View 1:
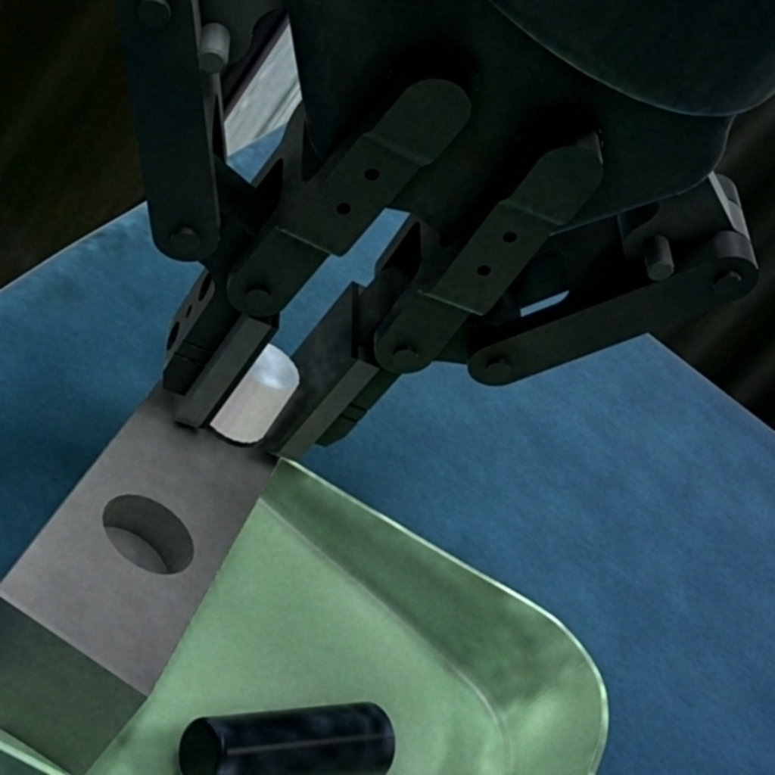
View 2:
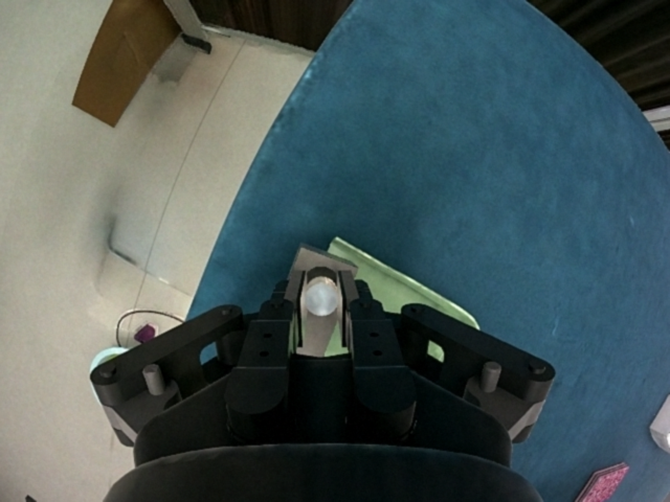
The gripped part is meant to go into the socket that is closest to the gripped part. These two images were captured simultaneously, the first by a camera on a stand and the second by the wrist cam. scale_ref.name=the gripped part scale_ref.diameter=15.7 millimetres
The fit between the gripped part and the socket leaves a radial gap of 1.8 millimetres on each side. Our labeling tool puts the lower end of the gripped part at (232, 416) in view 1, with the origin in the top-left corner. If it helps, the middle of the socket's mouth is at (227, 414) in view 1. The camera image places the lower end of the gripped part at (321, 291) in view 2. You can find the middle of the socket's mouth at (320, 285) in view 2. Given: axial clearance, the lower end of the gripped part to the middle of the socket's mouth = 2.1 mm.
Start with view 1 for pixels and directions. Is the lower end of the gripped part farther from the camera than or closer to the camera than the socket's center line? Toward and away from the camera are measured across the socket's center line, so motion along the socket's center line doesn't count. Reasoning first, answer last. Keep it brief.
View 1: leading end at (232, 416), socket at (227, 414)
View 2: leading end at (321, 291), socket at (320, 285)
Let g be the gap along the axis, d the offset away from view 1's camera, and s the offset to the right in view 1
s ≈ 1.2 mm
In view 1 it looks 0.3 mm out along the axis: 0.84 g + 0.55 d = 0.3
In view 2 it looks 3.2 mm out along the axis: 0.21 g - 0.76 d + 0.61 s = 3.2
Solving: g = 2.1 mm, d = -2.7 mm
Final answer: Closer
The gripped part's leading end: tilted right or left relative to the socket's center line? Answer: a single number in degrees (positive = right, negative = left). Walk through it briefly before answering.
Leading end at (232, 416)
10 mm back along its center line: (253, 384)
If it were straight, that would be at (256, 385)
The difference has a component of 2.5 px left
At about 4.7 px/mm, that's 2.5 / 4.7 = 0.5 mm
Its rear end leans asin(0.5 / 10) = 3° that way, so its leading end points right
Final answer: 3
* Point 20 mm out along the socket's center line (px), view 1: (274, 351)
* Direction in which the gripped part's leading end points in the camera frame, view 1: [-0.51, 0.70, 0.50]
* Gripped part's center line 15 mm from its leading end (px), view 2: (321, 299)
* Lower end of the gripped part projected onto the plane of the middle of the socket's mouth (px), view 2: (321, 290)
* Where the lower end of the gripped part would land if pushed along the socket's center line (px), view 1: (227, 423)
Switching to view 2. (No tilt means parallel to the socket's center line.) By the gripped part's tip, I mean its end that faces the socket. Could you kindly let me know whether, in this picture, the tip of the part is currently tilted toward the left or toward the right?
The tip is tilted toward the right.
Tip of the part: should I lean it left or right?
Left.
